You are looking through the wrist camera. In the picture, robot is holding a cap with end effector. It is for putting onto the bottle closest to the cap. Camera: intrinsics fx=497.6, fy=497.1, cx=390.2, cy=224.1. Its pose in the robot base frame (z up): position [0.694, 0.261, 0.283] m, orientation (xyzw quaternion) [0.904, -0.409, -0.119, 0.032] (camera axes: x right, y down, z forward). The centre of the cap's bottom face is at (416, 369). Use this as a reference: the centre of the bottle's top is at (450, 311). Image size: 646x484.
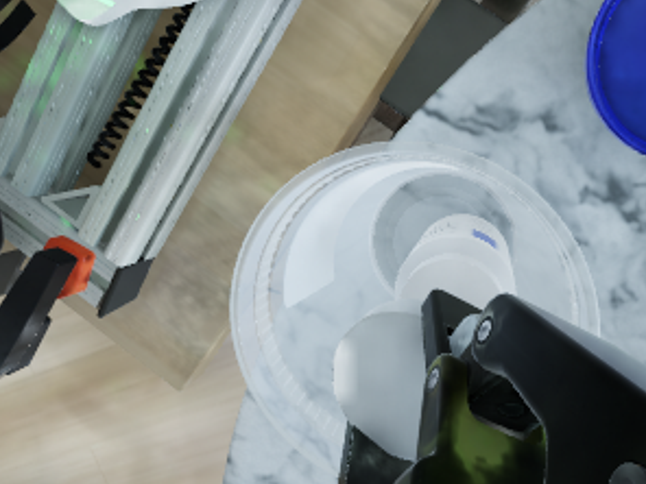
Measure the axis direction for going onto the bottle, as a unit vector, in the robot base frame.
[0.00, 0.00, -1.00]
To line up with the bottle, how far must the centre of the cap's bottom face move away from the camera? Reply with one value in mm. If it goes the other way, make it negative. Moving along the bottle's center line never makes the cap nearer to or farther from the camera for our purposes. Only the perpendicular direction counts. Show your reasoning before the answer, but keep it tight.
Leading end at (416, 369), bottle at (450, 311)
Gap along the axis ≈ 36.9 mm
Pushed straight on, it lands at (429, 328)
Its miss has a component of 21.6 px away from the camera
Scale that way ≈ 2.44 px/mm
Offset = 21.6 / 2.44 = 8.9 mm
So: -8.9
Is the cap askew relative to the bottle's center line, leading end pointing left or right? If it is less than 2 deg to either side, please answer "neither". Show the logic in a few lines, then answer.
Leading end at (416, 369)
10 mm back along its center line: (405, 383)
If it were straight, that would be at (411, 384)
The difference has a component of 5.5 px left
At about 3.36 px/mm, that's 5.5 / 3.36 = 1.6 mm
Its back end leans asin(1.6 / 10) = 9° that way, so its leading end points right
So: Right
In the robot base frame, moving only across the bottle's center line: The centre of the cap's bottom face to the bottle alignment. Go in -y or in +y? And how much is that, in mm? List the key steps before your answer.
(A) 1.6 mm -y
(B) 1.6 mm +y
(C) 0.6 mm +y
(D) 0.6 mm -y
Move right ≈ 6.3 mm, along [0.45, -0.89, 0.00]
Move away from the camera ≈ -8.8 mm, along [-0.89, -0.45, 0.00]
y: 6.3 × -0.89 + -8.8 × -0.45 = -1.6 mm
So: A
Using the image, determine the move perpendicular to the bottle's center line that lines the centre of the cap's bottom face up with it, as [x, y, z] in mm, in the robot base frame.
[10.7, -1.6, 0.0]
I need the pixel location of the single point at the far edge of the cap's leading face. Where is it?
(400, 431)
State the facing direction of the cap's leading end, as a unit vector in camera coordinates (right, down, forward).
[0.36, -0.17, 0.92]
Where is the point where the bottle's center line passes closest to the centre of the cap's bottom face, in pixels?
(442, 350)
